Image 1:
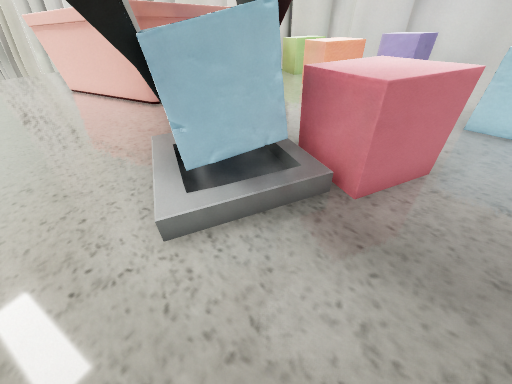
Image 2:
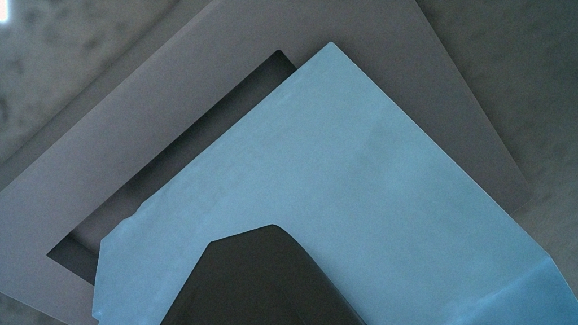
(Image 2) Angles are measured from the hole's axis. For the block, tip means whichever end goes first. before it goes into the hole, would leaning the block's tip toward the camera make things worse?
no
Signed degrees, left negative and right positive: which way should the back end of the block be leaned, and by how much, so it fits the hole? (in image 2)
+2°
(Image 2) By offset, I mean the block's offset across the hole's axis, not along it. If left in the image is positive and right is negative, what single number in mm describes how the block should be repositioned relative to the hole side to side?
+10 mm
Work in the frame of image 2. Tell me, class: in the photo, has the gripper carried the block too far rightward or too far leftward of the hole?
It has carried it too far rightward.
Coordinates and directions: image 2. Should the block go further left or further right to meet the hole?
left
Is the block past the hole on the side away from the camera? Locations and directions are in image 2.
No
